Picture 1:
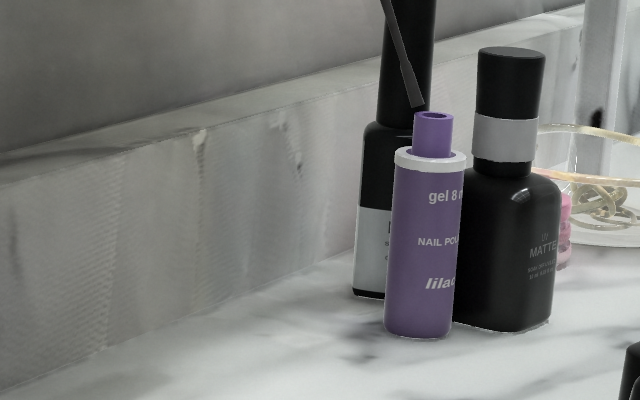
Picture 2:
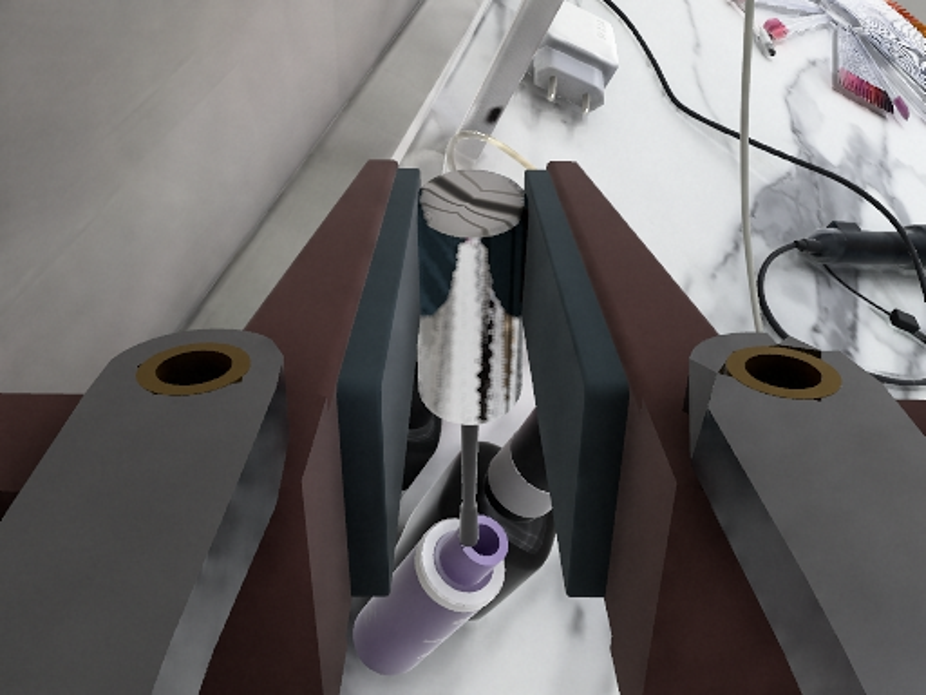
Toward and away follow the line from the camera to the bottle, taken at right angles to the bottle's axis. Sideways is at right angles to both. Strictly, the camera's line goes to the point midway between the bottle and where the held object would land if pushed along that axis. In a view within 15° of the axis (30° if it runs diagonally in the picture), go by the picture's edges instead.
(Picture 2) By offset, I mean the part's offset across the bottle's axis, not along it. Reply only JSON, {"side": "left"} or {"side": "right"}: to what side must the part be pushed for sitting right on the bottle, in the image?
{"side": "right"}

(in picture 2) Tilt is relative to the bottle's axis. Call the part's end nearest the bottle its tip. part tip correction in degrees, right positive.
-20

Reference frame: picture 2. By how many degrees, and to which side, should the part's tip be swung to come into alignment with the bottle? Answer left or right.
20 degrees, left

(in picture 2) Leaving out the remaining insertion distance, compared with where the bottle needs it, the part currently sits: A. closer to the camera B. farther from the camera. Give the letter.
A

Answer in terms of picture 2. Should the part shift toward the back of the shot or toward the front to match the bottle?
Toward the back

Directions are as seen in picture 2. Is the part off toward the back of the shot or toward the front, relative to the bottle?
Toward the front
